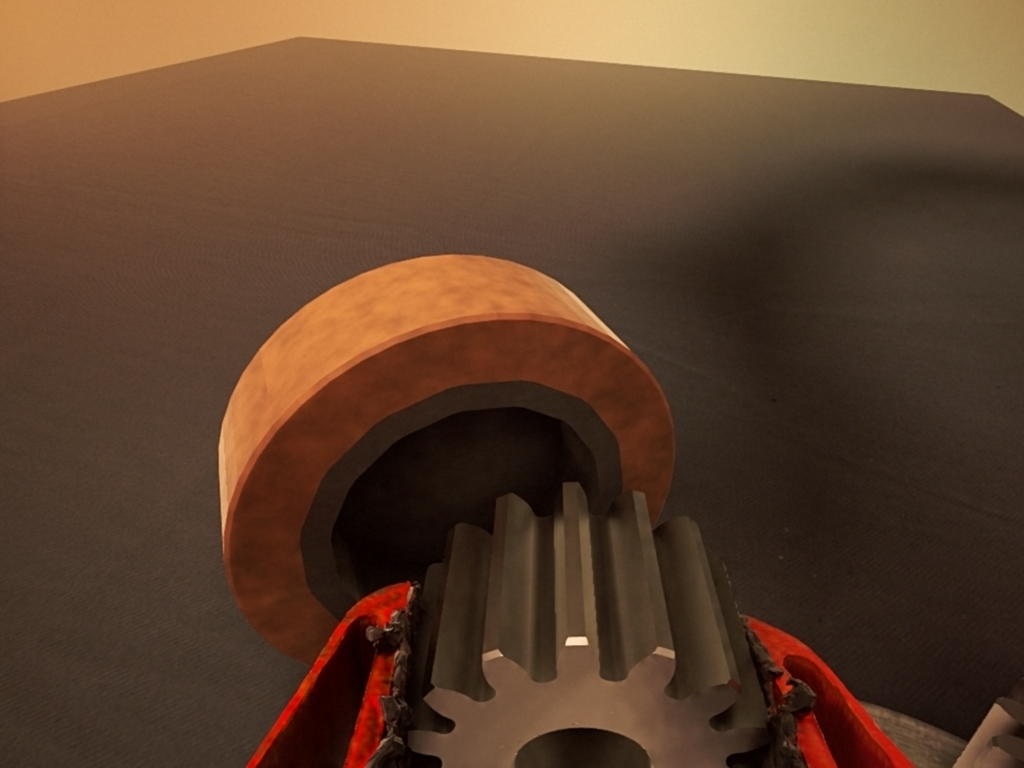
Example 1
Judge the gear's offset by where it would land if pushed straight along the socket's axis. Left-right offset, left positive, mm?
-8 mm

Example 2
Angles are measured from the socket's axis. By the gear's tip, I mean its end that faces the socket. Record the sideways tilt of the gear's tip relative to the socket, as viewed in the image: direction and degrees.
Right, 21°

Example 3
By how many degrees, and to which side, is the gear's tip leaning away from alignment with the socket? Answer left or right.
21 degrees, right

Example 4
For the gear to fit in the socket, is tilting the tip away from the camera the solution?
No

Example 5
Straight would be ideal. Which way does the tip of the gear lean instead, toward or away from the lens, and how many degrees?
Away from the lens, 10°

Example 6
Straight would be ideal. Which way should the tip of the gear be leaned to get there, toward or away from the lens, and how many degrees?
Toward the lens, 10°
